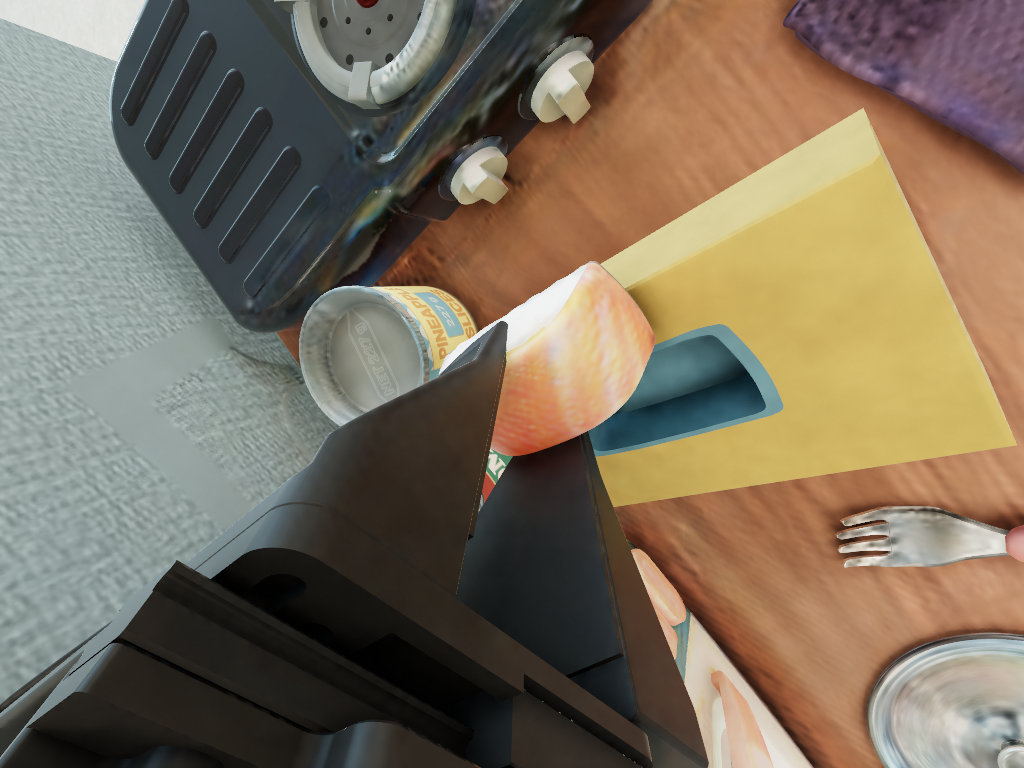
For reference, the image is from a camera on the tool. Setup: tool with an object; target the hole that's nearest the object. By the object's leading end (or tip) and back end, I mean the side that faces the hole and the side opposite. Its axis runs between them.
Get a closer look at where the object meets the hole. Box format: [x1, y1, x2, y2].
[240, 50, 860, 670]
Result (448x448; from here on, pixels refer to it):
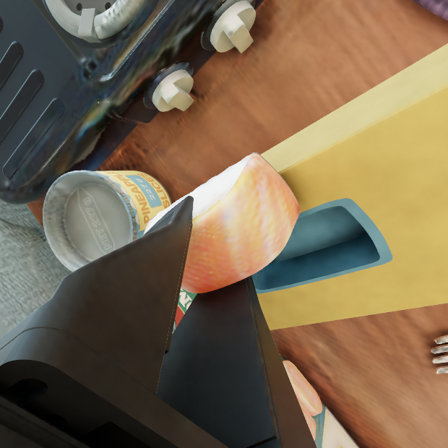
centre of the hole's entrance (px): (293, 255)
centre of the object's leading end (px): (218, 213)
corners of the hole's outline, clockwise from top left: (217, 250), (343, 200), (387, 260), (257, 292)
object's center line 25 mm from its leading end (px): (203, 258)
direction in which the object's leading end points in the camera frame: [0.26, -0.65, 0.72]
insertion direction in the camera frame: [0.35, -0.68, 0.64]
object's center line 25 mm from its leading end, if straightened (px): (196, 260)
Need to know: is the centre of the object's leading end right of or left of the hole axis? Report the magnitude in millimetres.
left, 32.7 mm
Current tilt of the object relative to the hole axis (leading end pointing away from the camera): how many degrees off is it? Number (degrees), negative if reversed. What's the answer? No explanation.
5
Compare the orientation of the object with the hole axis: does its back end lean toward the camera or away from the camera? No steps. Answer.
toward
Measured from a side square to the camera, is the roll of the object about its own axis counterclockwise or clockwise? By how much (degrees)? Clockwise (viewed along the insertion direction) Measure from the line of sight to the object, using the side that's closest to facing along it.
clockwise, 34 deg
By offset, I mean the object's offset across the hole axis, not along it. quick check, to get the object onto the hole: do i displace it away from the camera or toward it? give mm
away from the camera, 13.7 mm
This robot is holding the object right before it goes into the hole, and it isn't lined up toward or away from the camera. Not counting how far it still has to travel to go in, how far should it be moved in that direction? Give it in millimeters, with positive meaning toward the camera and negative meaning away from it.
-13.7 mm
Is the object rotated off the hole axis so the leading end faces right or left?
left
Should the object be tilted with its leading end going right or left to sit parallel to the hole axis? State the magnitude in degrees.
right, 5 deg
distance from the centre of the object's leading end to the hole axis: 35.5 mm
